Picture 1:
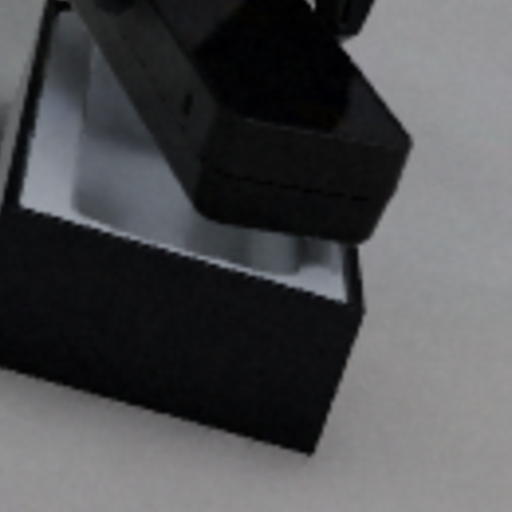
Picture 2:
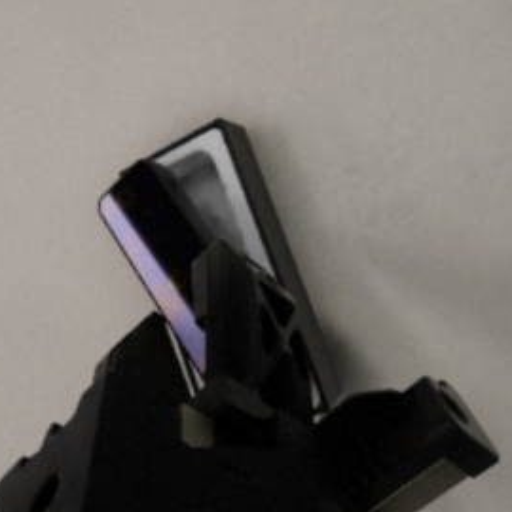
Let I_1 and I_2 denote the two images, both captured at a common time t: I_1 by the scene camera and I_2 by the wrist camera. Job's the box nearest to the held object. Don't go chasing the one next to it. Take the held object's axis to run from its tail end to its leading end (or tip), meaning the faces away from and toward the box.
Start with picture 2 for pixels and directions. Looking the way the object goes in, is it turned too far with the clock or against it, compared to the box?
Against it

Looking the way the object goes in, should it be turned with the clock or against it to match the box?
With it

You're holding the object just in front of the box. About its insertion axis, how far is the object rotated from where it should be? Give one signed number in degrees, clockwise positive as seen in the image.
-18°

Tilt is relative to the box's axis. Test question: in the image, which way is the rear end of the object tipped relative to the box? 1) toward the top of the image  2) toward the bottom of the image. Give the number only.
1

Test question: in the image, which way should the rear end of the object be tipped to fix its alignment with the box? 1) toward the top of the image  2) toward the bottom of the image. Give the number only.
2

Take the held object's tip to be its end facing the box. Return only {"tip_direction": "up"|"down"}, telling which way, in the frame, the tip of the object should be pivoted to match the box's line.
{"tip_direction": "up"}
